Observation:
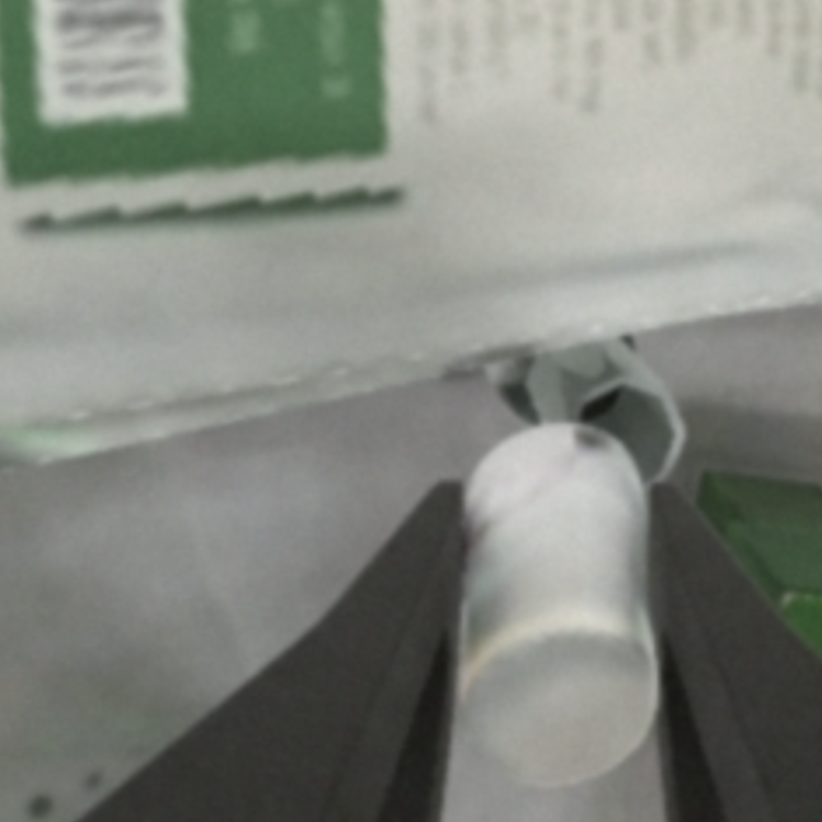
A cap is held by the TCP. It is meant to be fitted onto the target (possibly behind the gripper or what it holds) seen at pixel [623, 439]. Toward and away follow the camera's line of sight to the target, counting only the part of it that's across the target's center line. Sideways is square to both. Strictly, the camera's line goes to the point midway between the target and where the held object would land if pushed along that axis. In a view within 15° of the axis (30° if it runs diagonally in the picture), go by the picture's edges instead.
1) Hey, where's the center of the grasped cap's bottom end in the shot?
(552, 497)
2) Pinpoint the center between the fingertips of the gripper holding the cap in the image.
(556, 525)
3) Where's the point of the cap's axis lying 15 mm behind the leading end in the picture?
(555, 589)
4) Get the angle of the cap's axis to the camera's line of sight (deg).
36
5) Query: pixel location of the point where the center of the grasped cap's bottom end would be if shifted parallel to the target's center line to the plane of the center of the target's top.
(542, 473)
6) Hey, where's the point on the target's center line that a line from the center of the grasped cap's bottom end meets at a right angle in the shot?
(637, 461)
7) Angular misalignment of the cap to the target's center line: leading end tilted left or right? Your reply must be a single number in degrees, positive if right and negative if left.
14
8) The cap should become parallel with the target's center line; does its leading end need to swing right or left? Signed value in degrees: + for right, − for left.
-14
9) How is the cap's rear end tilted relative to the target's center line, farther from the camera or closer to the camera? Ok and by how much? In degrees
5 degrees farther
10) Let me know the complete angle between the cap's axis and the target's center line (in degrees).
15
